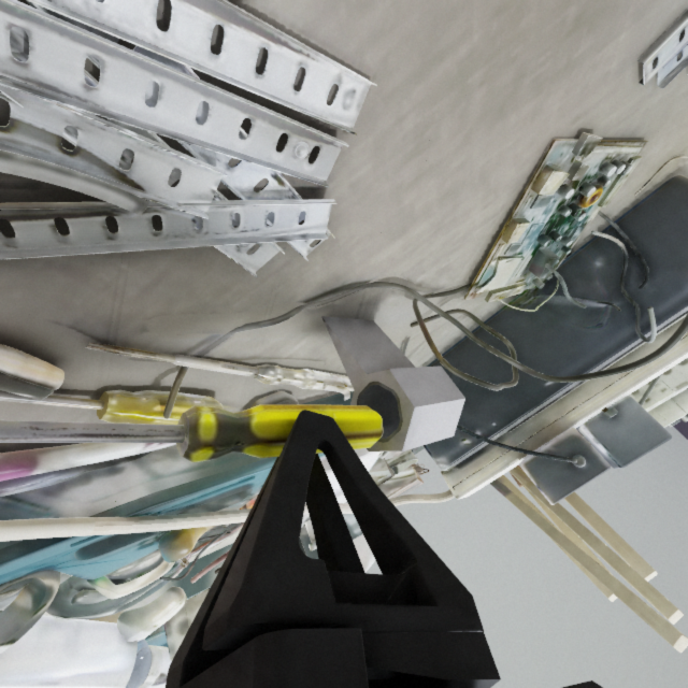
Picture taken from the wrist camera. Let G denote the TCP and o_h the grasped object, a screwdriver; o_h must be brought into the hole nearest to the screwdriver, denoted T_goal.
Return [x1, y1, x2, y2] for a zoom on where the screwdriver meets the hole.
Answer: [200, 320, 420, 540]
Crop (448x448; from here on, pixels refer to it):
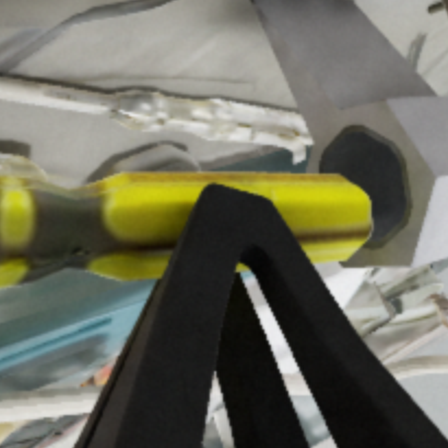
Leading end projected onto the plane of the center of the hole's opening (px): (366, 215)
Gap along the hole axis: 3.3 mm
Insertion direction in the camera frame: [0.72, 0.01, 0.69]
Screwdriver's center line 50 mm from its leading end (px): (168, 221)
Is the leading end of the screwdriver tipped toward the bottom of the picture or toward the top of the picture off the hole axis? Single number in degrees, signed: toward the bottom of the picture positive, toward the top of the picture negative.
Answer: 7.6
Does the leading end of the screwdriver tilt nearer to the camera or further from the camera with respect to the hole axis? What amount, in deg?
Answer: Nearer, 4.0°
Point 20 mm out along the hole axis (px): (302, 196)
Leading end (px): (357, 217)
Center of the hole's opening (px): (362, 185)
